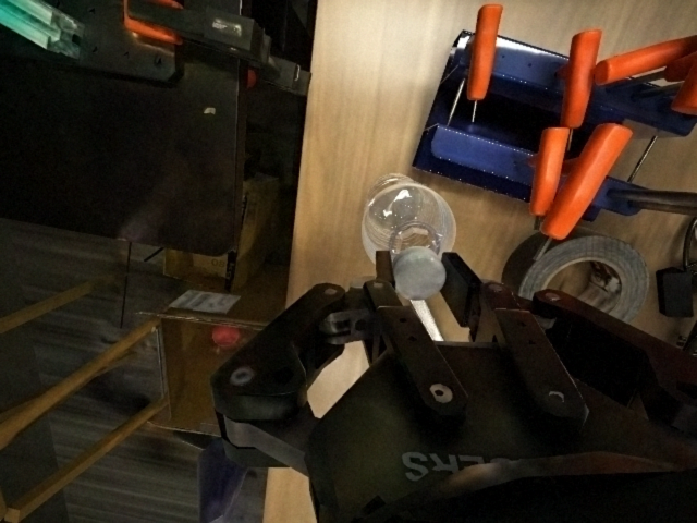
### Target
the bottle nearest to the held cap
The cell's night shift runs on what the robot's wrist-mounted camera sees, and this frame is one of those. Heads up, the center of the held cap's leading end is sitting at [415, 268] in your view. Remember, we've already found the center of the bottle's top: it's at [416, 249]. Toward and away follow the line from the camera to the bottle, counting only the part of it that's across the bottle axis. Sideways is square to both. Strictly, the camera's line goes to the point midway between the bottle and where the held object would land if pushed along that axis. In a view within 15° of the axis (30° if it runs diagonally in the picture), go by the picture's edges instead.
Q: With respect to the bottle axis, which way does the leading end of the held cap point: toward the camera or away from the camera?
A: toward
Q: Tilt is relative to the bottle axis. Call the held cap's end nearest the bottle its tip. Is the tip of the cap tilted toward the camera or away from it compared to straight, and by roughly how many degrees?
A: Toward the camera, 11°
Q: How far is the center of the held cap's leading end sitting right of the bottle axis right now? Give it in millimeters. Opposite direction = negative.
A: -4.0
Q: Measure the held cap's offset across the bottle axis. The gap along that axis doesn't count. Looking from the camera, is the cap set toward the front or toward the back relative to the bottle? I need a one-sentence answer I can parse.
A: It is set toward the back.
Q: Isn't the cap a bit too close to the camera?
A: No
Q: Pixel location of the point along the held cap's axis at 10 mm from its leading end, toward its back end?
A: [418, 279]
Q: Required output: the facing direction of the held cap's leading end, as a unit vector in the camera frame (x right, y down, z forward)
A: [0.02, -0.50, 0.87]
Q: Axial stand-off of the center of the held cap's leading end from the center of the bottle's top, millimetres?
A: 12.2 mm
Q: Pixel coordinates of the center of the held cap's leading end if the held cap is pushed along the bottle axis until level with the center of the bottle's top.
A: [412, 261]
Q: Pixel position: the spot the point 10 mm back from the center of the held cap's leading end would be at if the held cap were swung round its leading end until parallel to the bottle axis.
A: [417, 276]
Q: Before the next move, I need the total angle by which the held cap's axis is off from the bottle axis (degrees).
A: 11 degrees
